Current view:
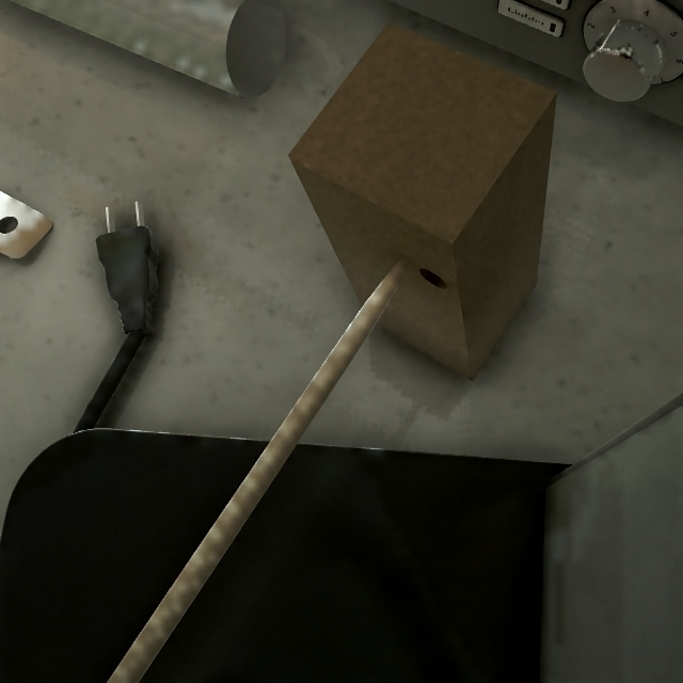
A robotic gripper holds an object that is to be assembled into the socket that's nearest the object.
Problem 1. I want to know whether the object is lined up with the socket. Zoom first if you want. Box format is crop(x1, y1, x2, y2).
crop(320, 210, 470, 360)
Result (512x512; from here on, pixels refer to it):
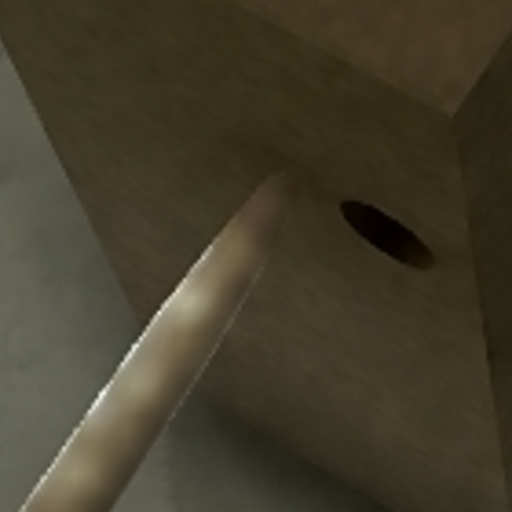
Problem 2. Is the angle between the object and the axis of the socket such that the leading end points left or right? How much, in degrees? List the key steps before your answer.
Leading end at (289, 178)
20 mm back along its center line: (143, 395)
If it were straight, that would be at (138, 393)
The difference has a component of 5.2 px right
At about 13.62 px/mm, that's 5.2 / 13.62 = 0.4 mm
Its rear end leans asin(0.4 / 20) = 1° that way, so its leading end points left
=> Left, 1 degree
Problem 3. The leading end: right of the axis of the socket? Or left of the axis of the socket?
Left
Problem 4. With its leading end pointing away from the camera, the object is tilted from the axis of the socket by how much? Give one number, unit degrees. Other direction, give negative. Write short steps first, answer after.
If it were straight, the object would be seen about 73° from end-on
It's seen about 72° from end-on
Its rear end leans 73 - 72 = 1° toward the camera, so its leading end points away from the camera
=> 1
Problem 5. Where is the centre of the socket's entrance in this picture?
(387, 235)
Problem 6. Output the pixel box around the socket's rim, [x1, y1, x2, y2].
[340, 200, 435, 269]
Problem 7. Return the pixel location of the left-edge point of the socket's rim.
(340, 202)
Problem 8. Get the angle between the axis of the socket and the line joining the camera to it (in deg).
73 degrees
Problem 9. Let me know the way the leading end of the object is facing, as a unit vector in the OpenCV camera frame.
[0.55, -0.82, 0.18]
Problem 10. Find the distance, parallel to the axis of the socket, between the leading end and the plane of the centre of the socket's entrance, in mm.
1.3 mm
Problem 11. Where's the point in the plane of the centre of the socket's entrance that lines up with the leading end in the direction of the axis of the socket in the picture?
(298, 165)
